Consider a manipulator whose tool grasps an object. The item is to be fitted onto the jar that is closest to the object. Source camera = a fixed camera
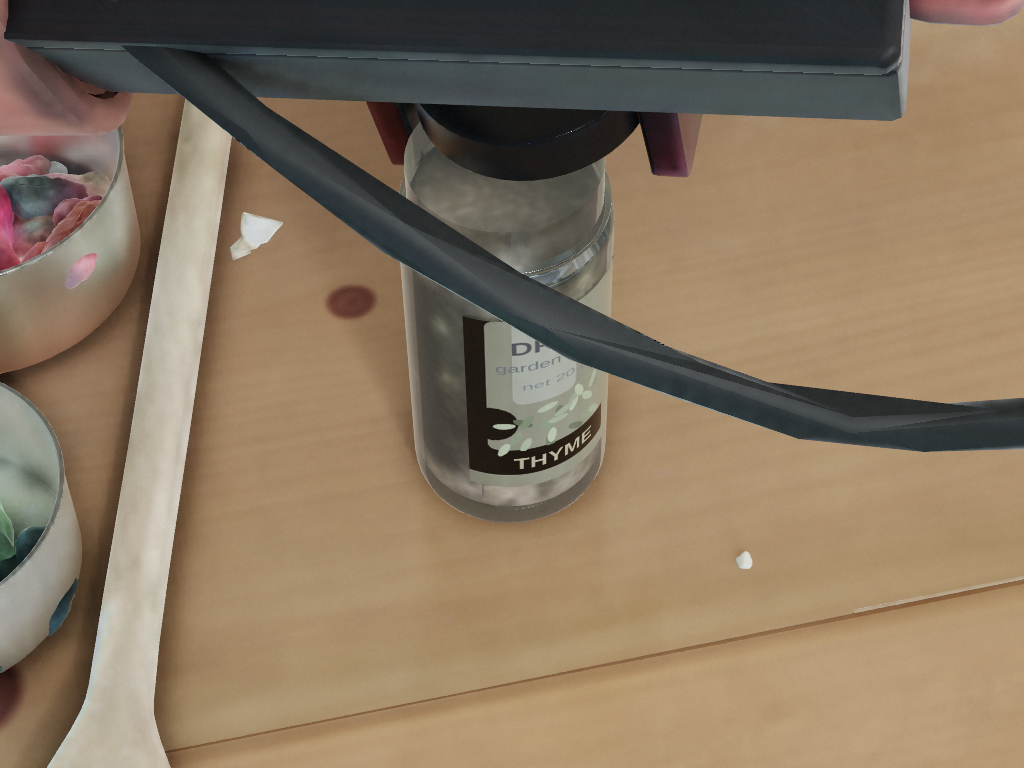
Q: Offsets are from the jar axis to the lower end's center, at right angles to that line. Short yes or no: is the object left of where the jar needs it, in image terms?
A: No
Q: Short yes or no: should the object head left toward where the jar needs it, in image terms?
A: Yes
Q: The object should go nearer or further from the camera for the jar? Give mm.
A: Nearer, 12.9 mm.
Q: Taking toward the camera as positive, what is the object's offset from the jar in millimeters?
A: -12.9 mm
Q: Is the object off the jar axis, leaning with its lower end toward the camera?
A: No
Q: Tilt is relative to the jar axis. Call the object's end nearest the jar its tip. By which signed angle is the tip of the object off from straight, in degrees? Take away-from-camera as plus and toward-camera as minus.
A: +8°
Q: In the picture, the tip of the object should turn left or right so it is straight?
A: left
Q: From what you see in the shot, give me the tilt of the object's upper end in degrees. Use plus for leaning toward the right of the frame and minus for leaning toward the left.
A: -8°
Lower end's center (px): (535, 82)
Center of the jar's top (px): (504, 157)
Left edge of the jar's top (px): (403, 159)
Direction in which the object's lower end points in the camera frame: [0.15, 0.50, 0.85]
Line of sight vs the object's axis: 39°
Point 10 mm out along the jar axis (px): (503, 117)
